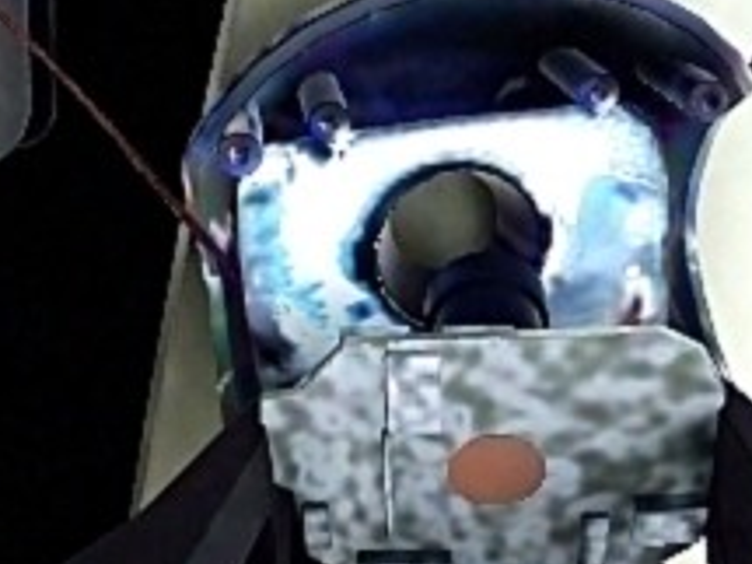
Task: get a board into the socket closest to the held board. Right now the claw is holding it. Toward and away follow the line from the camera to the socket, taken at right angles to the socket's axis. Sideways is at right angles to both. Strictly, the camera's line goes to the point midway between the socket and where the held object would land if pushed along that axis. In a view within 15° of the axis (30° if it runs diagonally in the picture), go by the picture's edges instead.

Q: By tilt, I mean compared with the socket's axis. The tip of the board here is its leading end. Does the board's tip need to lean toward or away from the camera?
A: It needs to lean away from the camera.

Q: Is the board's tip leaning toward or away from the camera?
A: It's leaning toward the camera.

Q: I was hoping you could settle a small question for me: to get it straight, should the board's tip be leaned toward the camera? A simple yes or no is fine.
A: No

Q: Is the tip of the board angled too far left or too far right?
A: Too far right

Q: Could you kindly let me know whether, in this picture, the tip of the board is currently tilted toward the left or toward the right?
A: The tip is tilted toward the right.

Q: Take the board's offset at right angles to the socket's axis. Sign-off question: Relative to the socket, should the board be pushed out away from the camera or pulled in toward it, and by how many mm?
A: In toward the camera, 5.5 mm
